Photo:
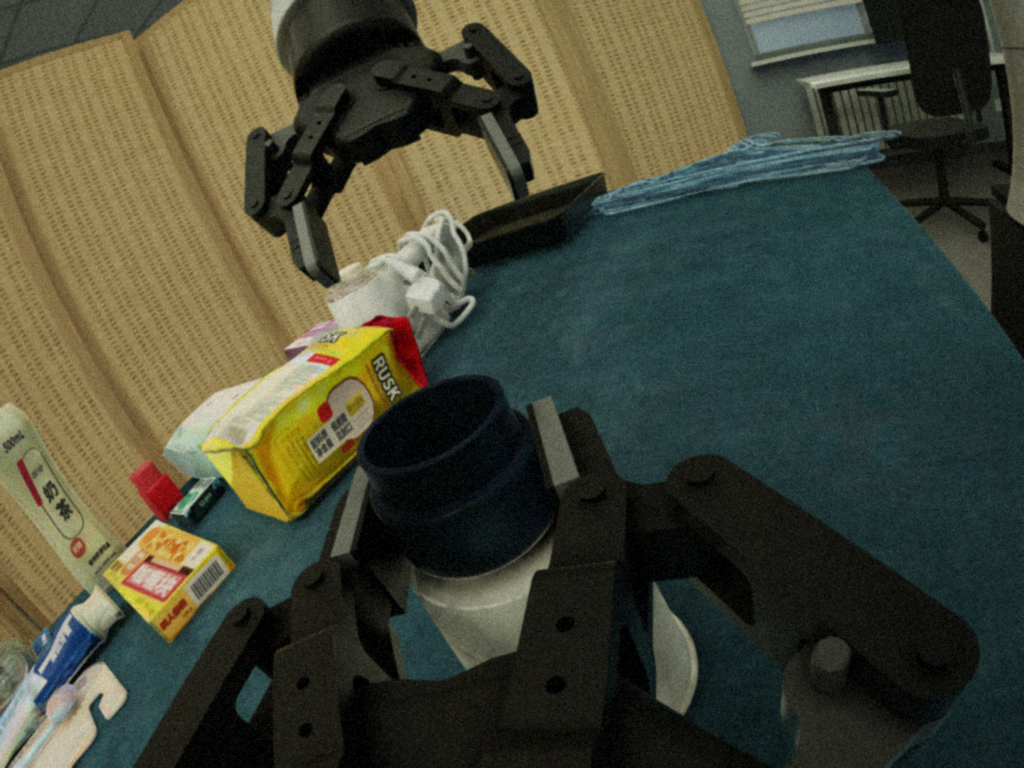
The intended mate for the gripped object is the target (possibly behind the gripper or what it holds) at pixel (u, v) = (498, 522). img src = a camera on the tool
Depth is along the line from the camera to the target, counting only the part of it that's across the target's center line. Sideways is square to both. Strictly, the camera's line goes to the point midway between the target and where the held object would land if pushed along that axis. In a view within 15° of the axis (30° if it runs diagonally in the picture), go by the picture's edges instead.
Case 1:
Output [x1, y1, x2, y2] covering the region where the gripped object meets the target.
[270, 320, 680, 730]
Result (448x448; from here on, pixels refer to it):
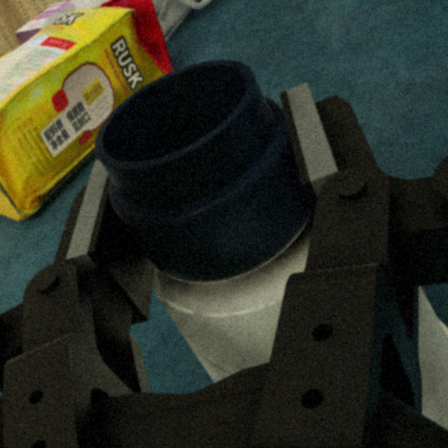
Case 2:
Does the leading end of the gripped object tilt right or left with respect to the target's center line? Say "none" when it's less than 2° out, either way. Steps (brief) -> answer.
Leading end at (231, 216)
30 mm back along its center line: (174, 112)
If it were straight, that would be at (171, 113)
The difference has a component of 3.0 px right
At about 4.92 px/mm, that's 3.0 / 4.92 = 0.6 mm
Its back end leans asin(0.6 / 30) = 1° that way, so its leading end points left
So: none
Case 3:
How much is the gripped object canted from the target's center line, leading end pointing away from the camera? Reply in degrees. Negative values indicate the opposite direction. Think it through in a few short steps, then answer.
Leading end at (231, 216)
30 mm back along its center line: (174, 112)
If it were straight, that would be at (171, 113)
The difference has a component of 1.2 px toward the camera
At about 2.08 px/mm, that's 1.2 / 2.08 = 0.6 mm
Its back end leans asin(0.6 / 30) = 1° that way, so its leading end points away from the camera
So: +1
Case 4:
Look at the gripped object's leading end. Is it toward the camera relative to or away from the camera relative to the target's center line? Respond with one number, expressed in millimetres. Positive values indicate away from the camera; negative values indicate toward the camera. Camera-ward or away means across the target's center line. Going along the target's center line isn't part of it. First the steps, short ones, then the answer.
Leading end at (231, 216), target at (250, 221)
Gap along the axis ≈ 1.9 mm
Pushed straight in, it lands at (234, 222)
Its miss has a component of 6.9 px away from the camera
Scale that way ≈ 2.66 px/mm
Offset = 6.9 / 2.66 = 2.6 mm
So: +2.6
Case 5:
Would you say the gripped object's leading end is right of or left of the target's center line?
Left
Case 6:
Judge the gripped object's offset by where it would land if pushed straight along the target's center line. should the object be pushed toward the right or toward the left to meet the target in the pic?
toward the right
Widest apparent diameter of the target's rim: 227 px
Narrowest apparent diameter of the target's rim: 141 px
